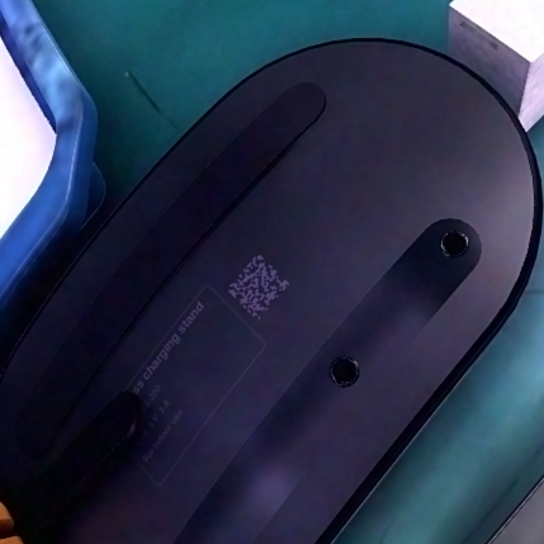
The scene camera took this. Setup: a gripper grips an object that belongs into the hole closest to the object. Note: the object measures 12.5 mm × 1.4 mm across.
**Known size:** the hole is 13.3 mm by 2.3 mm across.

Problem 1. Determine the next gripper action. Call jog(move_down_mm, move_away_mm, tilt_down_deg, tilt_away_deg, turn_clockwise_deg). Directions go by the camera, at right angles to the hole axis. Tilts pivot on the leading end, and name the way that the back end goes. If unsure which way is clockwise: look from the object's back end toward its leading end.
jog(-0.5, 0.3, 9, -4, 28)
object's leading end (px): (138, 400)
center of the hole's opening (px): (479, 35)
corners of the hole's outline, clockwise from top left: (459, 19), (499, 46), (498, 52), (459, 24)
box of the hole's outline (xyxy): [459, 19, 499, 52]
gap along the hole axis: 116 mm
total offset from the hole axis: 1 mm
